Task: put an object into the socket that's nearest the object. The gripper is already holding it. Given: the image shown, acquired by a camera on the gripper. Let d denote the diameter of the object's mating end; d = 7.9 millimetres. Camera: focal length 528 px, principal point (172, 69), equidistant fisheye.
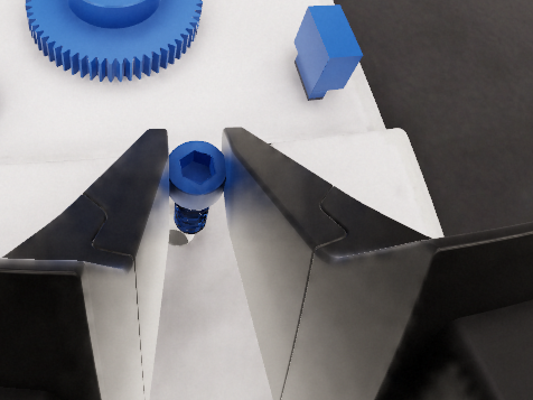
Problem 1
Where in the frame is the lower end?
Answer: (190, 219)

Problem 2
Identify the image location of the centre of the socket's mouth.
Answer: (177, 228)

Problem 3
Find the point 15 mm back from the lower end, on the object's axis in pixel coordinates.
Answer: (193, 193)

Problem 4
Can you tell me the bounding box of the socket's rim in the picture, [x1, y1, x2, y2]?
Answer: [160, 212, 195, 245]

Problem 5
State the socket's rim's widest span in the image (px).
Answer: 35

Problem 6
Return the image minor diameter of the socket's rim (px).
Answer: 33

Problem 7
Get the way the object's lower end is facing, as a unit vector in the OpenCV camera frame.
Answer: [-0.02, 0.62, 0.78]

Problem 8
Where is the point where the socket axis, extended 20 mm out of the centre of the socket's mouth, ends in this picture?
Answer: (186, 199)

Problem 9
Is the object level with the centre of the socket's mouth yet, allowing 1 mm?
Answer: no

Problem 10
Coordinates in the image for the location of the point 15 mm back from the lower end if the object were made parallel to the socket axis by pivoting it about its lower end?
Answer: (198, 195)

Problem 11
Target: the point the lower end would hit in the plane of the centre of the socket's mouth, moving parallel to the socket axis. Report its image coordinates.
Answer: (186, 229)

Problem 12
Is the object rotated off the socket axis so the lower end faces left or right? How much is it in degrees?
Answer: 4° right

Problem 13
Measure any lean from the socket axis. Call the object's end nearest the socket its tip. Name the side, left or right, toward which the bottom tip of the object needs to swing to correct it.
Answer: left

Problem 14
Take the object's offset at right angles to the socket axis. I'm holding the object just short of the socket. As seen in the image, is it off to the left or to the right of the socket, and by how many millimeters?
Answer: To the right, 2.3 mm

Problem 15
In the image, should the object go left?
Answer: Yes
